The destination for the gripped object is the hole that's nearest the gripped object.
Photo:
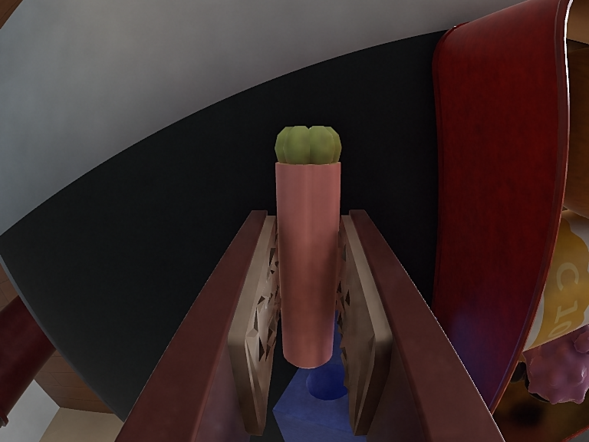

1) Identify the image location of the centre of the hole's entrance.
(329, 381)

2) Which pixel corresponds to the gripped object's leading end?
(307, 355)

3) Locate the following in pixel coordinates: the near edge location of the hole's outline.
(333, 400)

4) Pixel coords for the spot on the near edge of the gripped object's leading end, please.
(310, 372)

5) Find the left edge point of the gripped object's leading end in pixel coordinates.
(283, 356)

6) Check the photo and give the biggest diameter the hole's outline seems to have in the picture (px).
48 px

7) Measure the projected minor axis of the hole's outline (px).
36 px

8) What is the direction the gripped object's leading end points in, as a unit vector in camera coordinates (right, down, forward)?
[0.01, 0.96, 0.26]

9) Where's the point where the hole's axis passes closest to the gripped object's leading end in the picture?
(325, 347)

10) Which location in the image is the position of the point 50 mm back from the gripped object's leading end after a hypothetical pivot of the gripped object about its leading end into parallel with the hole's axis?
(271, 158)

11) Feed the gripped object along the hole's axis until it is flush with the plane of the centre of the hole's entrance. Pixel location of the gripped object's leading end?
(314, 389)

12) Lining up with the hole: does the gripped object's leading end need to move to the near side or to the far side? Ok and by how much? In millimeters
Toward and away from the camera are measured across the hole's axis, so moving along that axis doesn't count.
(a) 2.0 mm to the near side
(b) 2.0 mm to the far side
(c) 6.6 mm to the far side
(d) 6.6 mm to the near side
b

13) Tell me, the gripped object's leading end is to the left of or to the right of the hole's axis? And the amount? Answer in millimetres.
Left, 4.8 mm

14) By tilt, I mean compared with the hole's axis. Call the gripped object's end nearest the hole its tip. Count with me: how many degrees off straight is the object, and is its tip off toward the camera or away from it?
6 degrees, toward the camera.

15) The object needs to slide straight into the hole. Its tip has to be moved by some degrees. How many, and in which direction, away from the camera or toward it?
6 degrees, away from the camera.

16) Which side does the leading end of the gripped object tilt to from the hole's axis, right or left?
Left

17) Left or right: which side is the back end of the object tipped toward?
Right

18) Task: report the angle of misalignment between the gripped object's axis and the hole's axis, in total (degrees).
10°
